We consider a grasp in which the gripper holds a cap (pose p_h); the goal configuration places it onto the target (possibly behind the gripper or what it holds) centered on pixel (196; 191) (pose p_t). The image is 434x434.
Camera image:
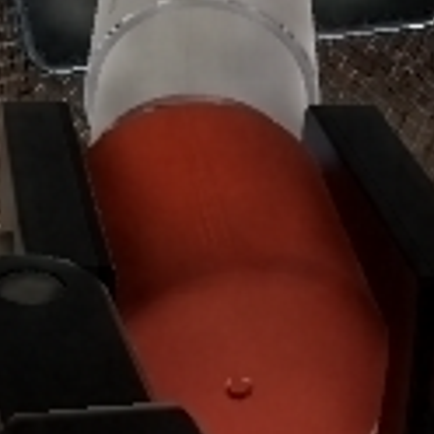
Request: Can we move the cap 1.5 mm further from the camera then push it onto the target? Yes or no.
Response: No. Tilt the cap's rear end 10.1 degrees to the left, pivoting on its leading end. Then make that move, and guide it straight on.
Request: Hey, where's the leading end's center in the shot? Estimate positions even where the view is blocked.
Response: (190, 221)
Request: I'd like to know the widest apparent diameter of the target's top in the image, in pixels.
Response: 230 px
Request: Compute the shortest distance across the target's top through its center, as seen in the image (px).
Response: 191 px
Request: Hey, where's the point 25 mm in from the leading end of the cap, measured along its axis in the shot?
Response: (237, 383)
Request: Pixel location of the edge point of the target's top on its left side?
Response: (82, 184)
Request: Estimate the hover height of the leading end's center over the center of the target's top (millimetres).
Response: 7.8 mm
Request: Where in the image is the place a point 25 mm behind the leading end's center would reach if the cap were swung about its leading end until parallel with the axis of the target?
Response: (184, 384)
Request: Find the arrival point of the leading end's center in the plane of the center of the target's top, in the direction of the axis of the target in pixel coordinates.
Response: (192, 178)
